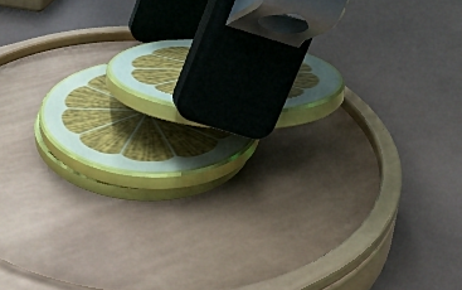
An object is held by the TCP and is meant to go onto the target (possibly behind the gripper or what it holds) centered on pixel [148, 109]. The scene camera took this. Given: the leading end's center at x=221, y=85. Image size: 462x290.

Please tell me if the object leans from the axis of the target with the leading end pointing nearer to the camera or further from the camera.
Nearer
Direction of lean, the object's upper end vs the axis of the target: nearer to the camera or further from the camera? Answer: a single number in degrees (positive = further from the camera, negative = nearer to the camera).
10
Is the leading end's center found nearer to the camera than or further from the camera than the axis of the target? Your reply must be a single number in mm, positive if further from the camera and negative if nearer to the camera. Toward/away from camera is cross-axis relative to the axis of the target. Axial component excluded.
-3
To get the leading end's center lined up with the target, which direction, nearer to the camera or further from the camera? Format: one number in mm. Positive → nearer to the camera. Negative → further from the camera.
-3
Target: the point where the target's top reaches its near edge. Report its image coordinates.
x=139, y=175
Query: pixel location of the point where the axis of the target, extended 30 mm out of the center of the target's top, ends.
x=150, y=5
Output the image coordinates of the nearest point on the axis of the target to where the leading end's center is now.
x=149, y=76
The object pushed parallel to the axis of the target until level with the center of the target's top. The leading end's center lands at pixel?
x=218, y=119
